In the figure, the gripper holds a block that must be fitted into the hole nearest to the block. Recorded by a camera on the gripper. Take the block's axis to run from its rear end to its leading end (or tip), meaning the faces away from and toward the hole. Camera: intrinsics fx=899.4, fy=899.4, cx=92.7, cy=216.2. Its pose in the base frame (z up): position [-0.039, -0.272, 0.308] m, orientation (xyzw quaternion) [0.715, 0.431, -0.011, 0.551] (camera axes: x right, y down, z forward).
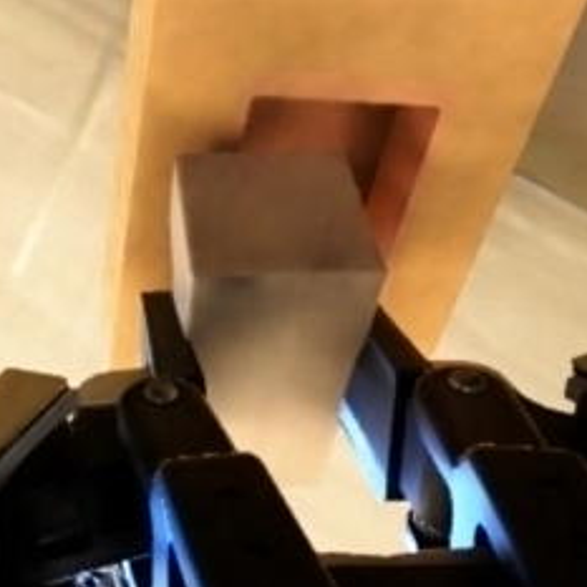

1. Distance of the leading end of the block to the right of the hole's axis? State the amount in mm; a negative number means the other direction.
-13.6
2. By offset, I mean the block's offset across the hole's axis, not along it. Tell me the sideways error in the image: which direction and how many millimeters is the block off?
Left, 13.6 mm
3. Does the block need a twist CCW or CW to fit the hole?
It needs a 5° twist CW.
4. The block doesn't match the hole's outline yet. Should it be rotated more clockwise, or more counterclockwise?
It should be rotated more clockwise.
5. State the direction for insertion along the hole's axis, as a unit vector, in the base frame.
[-0.03, -0.63, -0.78]
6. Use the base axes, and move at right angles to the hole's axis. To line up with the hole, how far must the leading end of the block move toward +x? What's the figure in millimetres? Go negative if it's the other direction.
+6.9
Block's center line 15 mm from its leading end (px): [252, 333]
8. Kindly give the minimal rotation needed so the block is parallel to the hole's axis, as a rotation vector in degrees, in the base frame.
[-3, -4, 3]
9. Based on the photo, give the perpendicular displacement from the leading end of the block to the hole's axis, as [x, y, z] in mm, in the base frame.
[6.9, 9.2, -7.6]
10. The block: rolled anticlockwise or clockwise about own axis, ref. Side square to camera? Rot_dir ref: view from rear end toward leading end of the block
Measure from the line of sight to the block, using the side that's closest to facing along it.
Clockwise
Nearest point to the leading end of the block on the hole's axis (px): [311, 264]
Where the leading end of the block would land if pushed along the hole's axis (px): [236, 255]
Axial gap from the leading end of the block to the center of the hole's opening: 5.3 mm
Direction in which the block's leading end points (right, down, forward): [-0.03, -0.68, 0.73]
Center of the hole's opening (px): [305, 246]
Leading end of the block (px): [239, 273]
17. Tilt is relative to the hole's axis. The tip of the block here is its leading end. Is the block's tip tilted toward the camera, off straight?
Yes.
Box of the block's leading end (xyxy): [157, 147, 343, 372]
